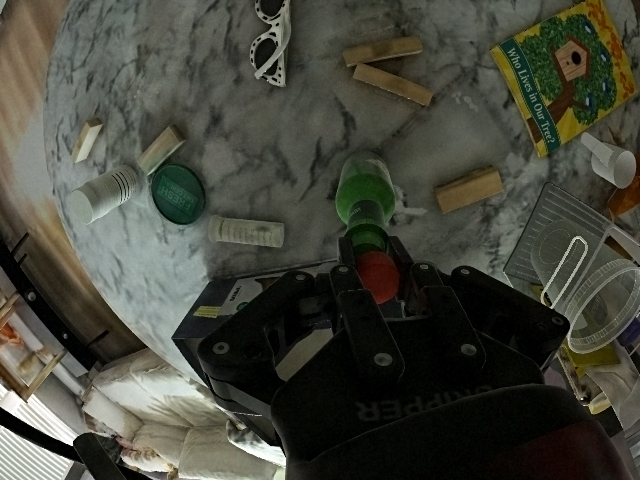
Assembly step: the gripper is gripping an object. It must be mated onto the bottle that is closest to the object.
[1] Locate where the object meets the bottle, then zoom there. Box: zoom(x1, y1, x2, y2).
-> zoom(340, 210, 440, 310)
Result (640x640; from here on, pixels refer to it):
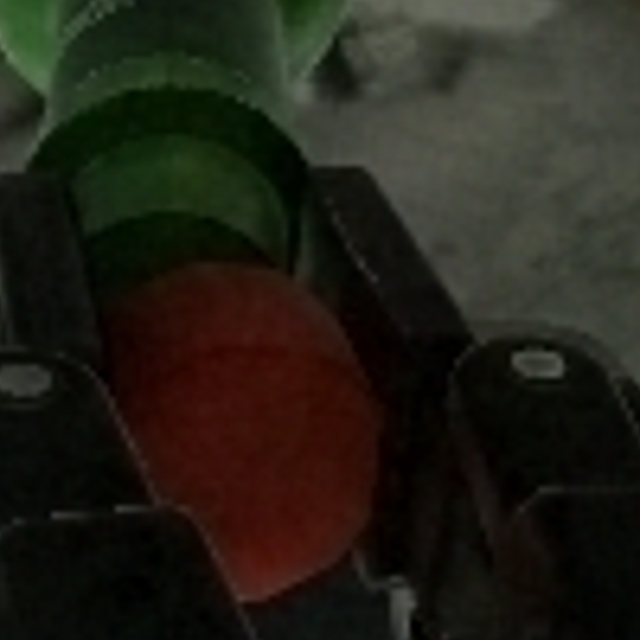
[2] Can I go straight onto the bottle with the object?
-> No. Tilt the object's back end 10° left and 6° away from the camera, pivoting on its leading end. Shift the object 3 mm left and 4 mm towards the camera. Then push it straight on.
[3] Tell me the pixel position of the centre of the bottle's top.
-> (167, 319)
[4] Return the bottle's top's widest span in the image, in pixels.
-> 243 px
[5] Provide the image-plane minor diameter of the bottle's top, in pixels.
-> 206 px
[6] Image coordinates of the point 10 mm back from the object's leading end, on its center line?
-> (231, 451)
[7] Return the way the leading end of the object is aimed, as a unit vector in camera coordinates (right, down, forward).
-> [-0.02, -0.38, 0.92]
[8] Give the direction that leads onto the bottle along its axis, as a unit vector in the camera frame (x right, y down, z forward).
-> [0.14, -0.48, 0.87]
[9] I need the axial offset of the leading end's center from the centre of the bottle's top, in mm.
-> 4 mm
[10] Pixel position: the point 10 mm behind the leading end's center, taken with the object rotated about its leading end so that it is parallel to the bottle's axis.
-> (209, 463)
